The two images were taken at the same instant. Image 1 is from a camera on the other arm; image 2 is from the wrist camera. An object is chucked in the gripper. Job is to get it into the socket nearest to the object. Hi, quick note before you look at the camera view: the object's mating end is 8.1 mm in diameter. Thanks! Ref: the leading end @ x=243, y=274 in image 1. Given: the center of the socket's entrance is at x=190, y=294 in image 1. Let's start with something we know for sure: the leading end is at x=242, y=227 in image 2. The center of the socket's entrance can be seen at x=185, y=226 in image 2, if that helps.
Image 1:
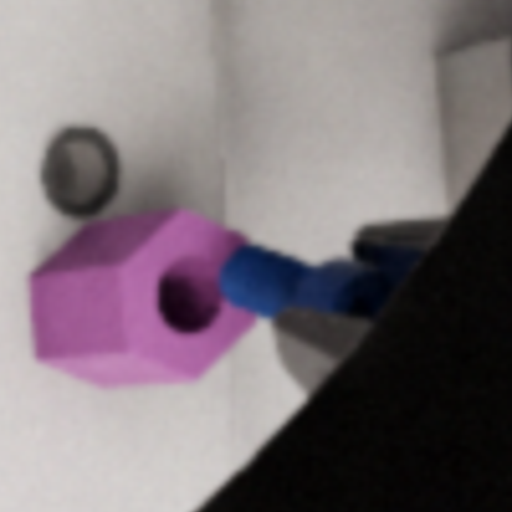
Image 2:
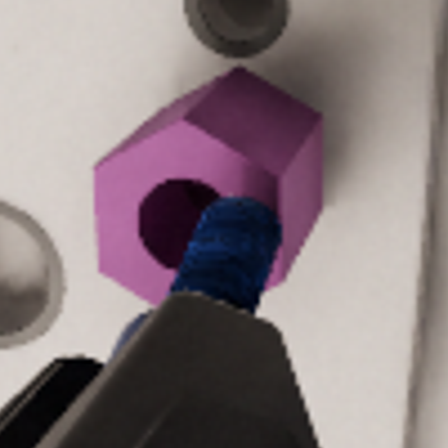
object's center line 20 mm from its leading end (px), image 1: x=328, y=307
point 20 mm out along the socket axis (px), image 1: x=275, y=283
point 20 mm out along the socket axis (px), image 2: x=125, y=299
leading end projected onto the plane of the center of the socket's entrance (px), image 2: x=248, y=218
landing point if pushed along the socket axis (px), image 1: x=232, y=275
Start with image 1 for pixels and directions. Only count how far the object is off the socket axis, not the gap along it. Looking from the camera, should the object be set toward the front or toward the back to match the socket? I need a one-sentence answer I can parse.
It should be set toward the front.
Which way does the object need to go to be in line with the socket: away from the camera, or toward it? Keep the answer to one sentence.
It needs to go toward the camera.
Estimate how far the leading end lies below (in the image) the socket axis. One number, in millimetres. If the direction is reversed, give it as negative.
-2
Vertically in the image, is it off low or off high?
High
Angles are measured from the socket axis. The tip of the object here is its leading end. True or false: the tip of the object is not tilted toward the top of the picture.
False
